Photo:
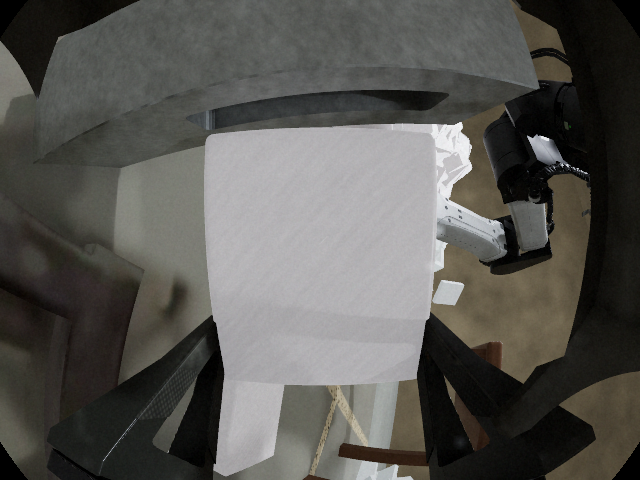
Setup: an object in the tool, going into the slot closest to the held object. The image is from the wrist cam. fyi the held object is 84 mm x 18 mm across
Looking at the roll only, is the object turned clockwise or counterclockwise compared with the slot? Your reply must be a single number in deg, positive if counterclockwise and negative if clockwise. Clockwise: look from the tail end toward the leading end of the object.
0
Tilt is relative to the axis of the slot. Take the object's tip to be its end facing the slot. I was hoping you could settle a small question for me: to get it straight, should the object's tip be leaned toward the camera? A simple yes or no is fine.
Yes
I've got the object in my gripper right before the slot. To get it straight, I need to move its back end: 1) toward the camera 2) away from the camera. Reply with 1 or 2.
2
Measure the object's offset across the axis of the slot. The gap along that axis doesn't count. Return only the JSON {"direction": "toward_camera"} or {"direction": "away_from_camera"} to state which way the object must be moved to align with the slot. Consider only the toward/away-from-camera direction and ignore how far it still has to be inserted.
{"direction": "toward_camera"}
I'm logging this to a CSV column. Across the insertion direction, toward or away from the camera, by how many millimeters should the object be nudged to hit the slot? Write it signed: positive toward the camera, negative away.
10.2
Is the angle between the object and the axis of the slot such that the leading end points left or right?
right
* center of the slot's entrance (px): (318, 104)
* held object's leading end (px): (320, 132)
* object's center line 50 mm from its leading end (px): (321, 267)
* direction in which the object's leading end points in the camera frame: [0.00, -0.99, -0.12]
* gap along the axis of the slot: 7.8 mm
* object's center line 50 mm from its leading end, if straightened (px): (333, 264)
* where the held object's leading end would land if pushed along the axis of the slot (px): (318, 113)
